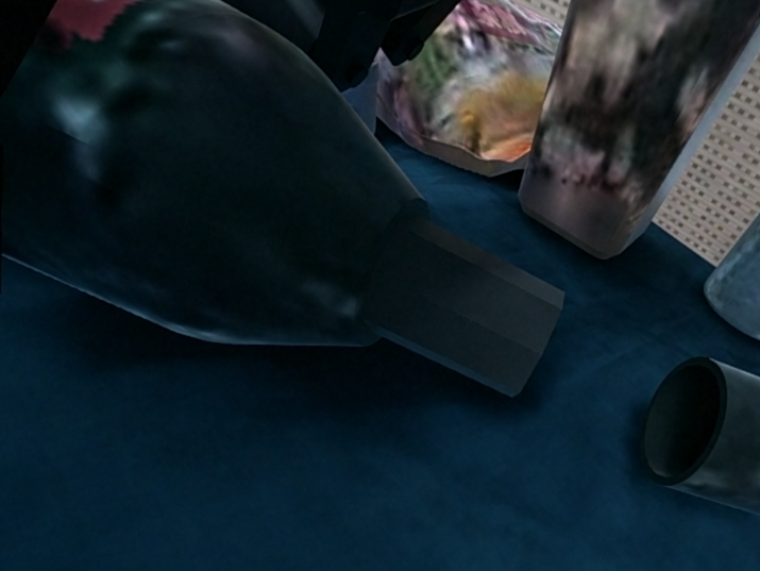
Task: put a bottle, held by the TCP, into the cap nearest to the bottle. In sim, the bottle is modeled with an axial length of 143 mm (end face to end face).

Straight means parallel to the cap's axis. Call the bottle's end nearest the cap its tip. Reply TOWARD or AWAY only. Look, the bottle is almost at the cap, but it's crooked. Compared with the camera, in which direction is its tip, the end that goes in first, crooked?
TOWARD
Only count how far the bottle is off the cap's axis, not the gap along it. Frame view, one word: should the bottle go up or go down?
down
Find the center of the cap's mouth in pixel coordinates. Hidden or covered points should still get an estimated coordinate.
(677, 420)
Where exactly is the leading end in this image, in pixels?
(538, 347)
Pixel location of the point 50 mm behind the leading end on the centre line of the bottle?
(284, 220)
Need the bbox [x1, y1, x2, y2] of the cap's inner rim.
[644, 365, 719, 476]
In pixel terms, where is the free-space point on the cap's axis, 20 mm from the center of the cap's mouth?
(588, 389)
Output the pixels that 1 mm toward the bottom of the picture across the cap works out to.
4.9
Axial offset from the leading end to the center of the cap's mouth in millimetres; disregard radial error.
32.0 mm
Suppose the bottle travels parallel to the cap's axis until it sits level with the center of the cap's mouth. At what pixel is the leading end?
(683, 398)
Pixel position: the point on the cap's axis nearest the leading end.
(530, 370)
